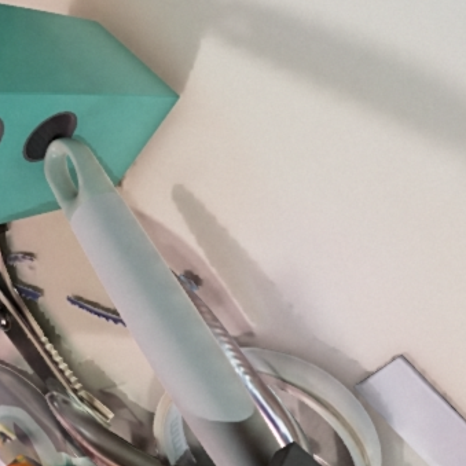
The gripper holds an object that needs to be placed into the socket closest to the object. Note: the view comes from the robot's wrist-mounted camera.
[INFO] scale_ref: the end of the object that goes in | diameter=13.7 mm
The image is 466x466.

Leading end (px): (56, 145)
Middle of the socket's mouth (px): (50, 137)
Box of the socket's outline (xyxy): [25, 114, 74, 159]
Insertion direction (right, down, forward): [-0.63, -0.69, 0.36]
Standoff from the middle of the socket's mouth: 2.0 mm
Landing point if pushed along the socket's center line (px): (52, 140)
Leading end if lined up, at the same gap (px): (55, 142)
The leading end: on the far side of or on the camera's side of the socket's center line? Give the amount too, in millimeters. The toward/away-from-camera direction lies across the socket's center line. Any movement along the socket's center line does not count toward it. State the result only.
Far side, 1.8 mm
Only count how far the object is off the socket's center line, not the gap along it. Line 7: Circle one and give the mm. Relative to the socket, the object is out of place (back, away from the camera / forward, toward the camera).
Back, away from the camera, 1.8 mm
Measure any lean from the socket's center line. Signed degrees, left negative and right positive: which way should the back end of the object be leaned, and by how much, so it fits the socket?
+8°
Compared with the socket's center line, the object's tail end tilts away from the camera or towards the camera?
Towards
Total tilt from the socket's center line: 17 deg
